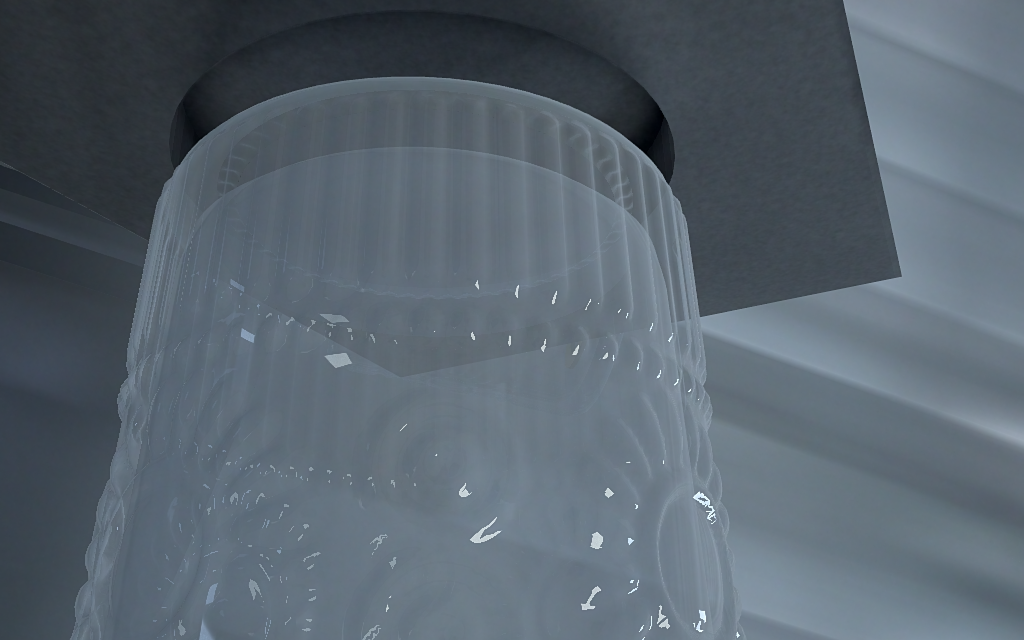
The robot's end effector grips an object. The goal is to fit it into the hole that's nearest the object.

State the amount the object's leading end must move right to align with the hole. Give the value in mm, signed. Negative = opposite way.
0
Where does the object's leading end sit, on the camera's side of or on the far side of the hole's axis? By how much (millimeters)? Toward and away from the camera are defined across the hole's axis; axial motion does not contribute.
camera's side, 3 mm
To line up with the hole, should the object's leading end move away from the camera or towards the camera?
away
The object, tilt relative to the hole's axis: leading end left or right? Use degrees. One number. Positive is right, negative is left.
0.8
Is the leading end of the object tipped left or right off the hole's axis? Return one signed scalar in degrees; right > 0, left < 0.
0.8
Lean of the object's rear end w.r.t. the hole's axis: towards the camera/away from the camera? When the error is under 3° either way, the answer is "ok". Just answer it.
ok
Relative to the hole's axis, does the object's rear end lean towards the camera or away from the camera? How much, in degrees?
away, 0.7°
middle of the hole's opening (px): x=428, y=183
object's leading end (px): x=429, y=215
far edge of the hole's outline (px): x=427, y=287
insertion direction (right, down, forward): [-0.03, -0.92, 0.40]
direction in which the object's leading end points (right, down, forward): [-0.01, -0.92, 0.39]
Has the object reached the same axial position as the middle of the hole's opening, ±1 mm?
no
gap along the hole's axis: 7 mm
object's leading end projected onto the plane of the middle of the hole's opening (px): x=429, y=171
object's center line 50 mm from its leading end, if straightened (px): x=425, y=575
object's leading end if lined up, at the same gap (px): x=427, y=226
